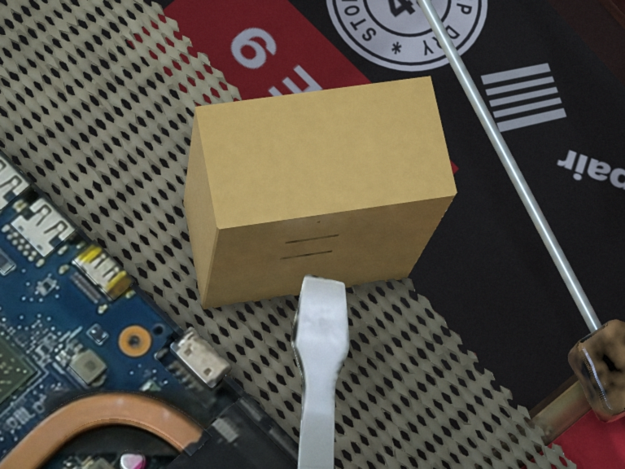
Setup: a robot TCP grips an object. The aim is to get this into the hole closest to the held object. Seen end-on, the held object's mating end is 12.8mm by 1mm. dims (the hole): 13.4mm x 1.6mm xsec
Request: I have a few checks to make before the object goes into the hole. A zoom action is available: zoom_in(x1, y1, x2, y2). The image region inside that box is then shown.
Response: zoom_in(190, 130, 520, 460)
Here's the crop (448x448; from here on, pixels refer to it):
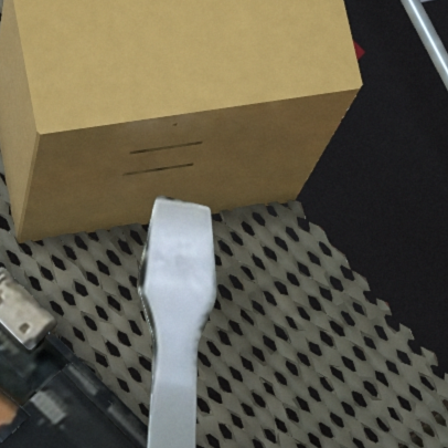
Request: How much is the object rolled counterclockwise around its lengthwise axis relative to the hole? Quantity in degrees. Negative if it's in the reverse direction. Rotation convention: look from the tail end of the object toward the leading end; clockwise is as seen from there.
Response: -7
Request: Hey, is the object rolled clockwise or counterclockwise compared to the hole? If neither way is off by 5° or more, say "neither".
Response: Clockwise
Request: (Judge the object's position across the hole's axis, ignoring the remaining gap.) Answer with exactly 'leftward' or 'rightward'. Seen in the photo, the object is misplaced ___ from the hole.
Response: rightward
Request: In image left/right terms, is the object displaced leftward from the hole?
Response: No
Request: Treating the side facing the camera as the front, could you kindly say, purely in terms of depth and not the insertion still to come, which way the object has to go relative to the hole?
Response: Toward the back
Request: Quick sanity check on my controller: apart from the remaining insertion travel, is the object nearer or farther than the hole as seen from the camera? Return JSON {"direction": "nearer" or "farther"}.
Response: {"direction": "nearer"}
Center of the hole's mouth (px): (166, 147)
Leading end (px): (182, 197)
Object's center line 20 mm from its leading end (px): (178, 309)
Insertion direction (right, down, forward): [-0.19, -0.94, 0.29]
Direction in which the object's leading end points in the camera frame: [0.04, -0.94, 0.33]
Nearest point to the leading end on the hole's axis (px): (177, 204)
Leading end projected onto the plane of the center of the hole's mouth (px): (171, 140)
